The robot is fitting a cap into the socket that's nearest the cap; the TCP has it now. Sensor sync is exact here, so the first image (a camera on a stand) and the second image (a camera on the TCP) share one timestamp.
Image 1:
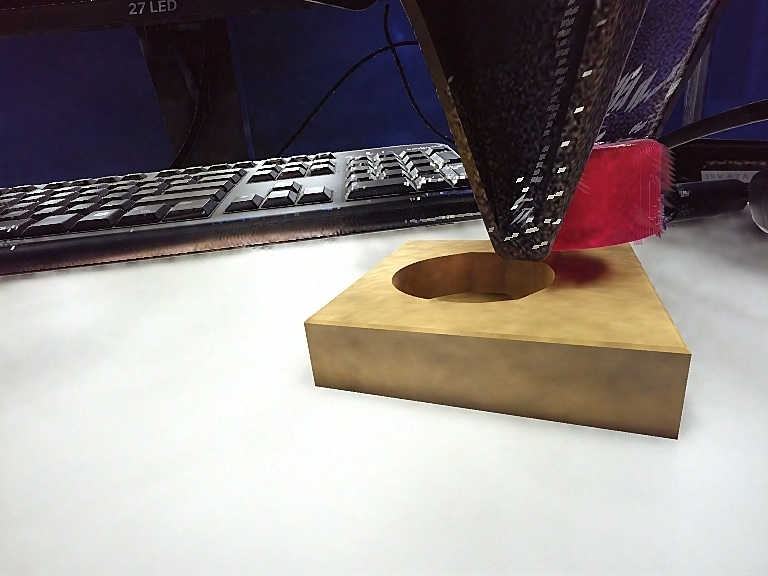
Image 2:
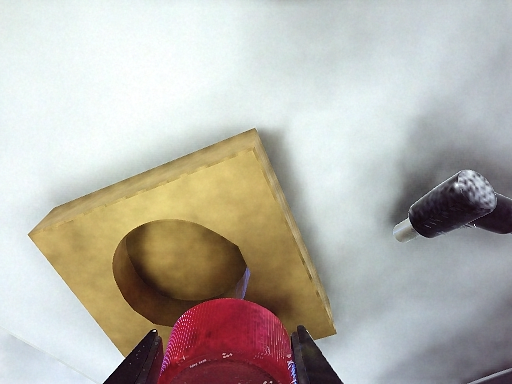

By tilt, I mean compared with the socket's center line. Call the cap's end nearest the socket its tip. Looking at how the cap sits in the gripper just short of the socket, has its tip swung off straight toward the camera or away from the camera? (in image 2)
Its tip has swung 4.7° away from the camera.
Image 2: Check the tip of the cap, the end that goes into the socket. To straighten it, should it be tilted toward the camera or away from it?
Toward the camera
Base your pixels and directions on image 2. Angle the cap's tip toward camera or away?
toward
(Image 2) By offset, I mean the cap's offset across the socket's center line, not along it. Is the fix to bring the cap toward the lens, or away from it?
Toward the lens, 14.8 mm.
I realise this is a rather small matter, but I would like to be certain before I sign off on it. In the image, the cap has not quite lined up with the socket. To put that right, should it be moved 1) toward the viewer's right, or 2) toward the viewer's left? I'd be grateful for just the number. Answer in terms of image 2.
2
